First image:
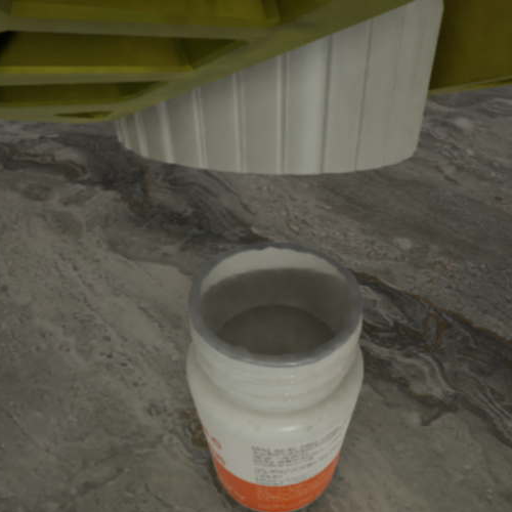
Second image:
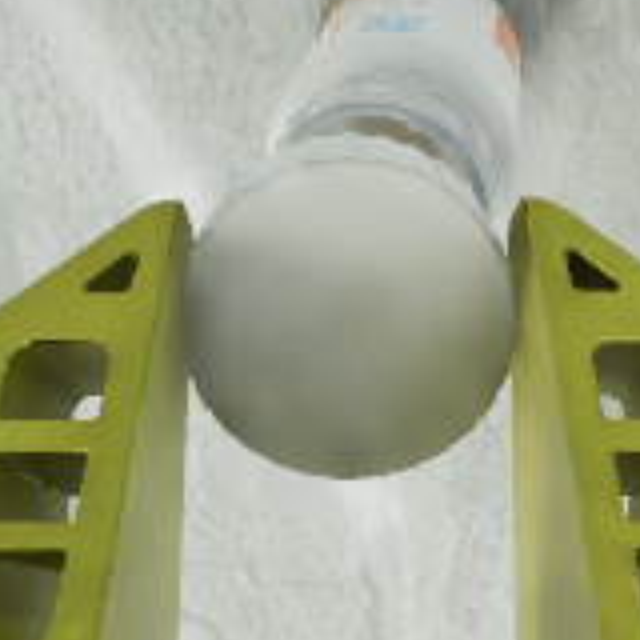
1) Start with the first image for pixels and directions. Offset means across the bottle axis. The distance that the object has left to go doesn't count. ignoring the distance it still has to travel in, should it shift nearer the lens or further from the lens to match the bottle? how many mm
nearer the lens, 2 mm
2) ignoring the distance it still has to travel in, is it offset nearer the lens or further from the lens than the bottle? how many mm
further from the lens, 2 mm
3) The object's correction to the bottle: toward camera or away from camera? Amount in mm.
Toward camera, 2 mm.
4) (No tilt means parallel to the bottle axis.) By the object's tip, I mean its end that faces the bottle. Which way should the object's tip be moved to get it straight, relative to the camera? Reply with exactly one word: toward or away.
away
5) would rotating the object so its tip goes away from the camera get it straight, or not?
yes
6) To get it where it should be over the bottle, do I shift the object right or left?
right
